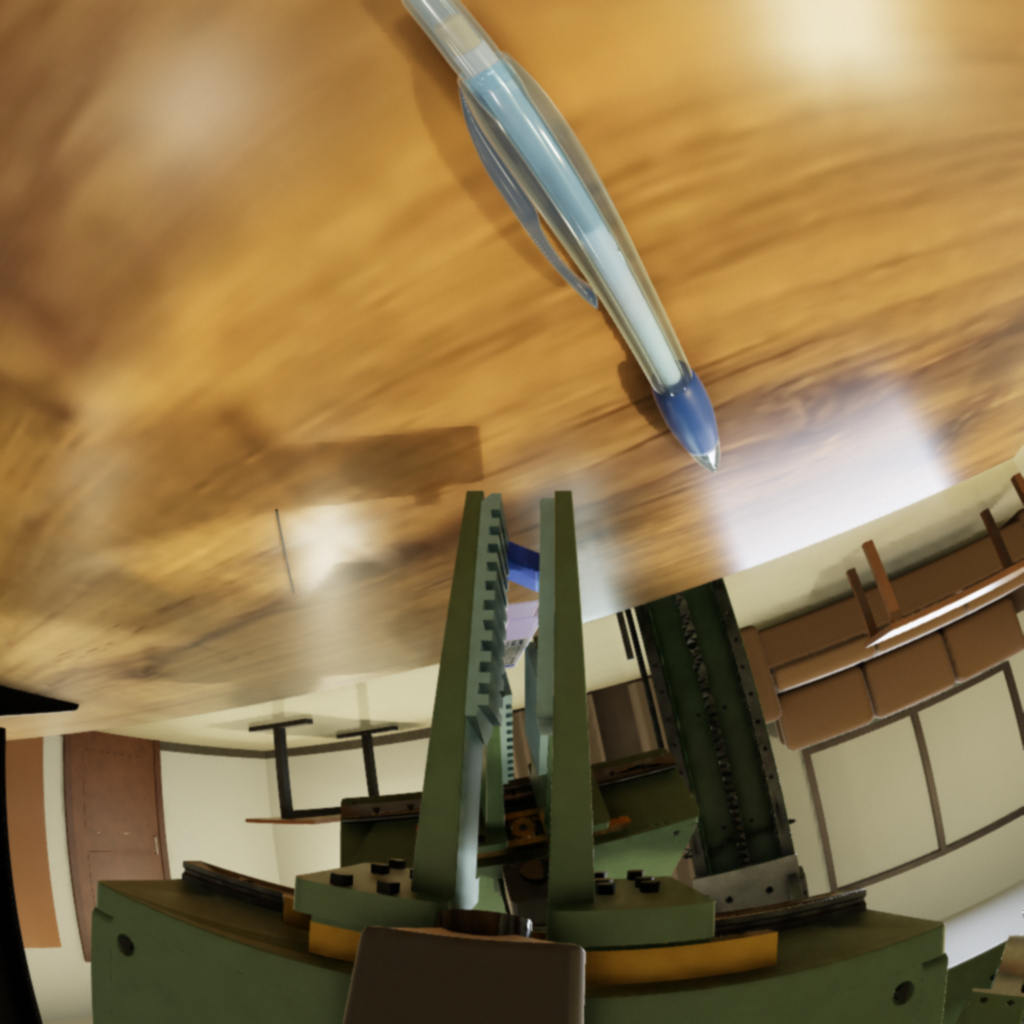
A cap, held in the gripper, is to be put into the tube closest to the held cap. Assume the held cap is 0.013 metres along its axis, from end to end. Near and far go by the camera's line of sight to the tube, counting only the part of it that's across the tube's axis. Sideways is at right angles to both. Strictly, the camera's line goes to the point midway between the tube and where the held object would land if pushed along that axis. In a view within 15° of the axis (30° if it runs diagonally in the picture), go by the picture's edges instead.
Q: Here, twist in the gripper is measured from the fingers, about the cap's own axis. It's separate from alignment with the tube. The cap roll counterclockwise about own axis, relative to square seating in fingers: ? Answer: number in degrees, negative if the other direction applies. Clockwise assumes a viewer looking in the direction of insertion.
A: -25
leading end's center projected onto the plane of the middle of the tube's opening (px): x=522, y=589
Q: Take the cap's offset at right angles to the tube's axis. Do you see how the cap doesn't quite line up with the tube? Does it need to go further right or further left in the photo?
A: It needs to go further right.
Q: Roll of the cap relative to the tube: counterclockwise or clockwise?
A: clockwise
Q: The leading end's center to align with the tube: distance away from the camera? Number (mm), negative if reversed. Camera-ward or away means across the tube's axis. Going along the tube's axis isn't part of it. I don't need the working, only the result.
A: -5
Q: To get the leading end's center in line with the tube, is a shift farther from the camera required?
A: no
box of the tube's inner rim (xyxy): [505, 601, 543, 619]
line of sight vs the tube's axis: 19°
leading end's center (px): x=525, y=581
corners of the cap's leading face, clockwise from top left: x=512, y=568, x=545, y=582, x=538, y=593, x=506, y=579
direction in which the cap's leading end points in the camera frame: [0.08, 0.58, 0.81]
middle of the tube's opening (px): x=524, y=610
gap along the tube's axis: 7 mm
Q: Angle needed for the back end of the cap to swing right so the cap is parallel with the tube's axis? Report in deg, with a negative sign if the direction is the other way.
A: +12
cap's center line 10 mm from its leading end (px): x=523, y=561
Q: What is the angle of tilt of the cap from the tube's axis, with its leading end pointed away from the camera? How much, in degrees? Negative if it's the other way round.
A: -4
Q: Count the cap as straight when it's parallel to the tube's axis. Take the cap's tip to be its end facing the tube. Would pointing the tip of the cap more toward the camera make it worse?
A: Yes
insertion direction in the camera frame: [-0.10, 0.47, 0.88]
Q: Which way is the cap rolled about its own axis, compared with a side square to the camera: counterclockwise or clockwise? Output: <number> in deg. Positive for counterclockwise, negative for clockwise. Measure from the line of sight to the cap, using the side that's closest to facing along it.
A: -33
